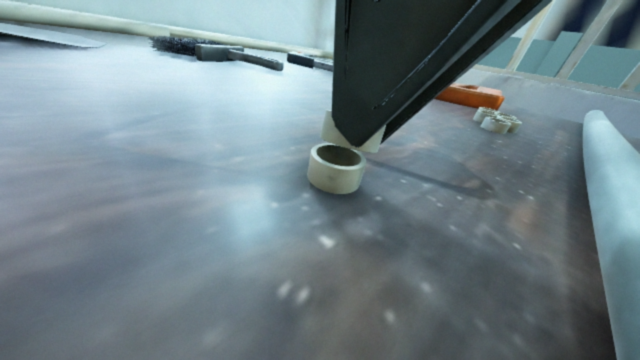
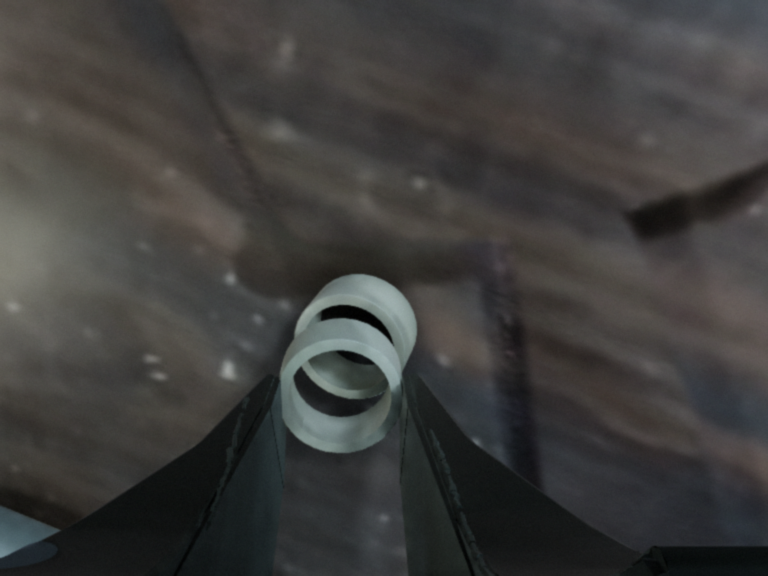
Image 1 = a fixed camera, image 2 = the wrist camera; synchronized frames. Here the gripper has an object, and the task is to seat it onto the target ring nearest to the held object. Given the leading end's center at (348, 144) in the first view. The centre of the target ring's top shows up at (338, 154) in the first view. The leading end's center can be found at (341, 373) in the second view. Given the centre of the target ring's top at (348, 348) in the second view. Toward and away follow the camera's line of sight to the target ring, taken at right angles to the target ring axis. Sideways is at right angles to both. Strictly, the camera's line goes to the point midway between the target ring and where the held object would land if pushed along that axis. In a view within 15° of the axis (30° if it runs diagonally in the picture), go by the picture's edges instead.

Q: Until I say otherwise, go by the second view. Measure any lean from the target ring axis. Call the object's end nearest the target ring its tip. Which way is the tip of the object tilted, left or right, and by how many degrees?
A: Left, 11 degrees

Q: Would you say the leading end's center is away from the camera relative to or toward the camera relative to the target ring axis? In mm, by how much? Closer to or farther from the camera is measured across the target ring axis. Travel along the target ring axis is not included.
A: Away, 2.1 mm

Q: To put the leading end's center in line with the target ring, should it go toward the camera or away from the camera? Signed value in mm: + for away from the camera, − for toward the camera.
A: -2.1

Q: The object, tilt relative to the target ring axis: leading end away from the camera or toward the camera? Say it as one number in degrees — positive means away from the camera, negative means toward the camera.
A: 10
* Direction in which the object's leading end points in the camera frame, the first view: [-0.24, 0.92, 0.30]
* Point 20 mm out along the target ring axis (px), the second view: (314, 401)
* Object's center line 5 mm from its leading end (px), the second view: (340, 385)
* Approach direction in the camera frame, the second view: [0.24, -0.36, 0.90]
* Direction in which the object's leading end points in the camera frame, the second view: [-0.02, -0.32, 0.95]
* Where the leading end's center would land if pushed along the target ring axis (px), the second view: (349, 360)
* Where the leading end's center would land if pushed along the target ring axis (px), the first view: (344, 157)
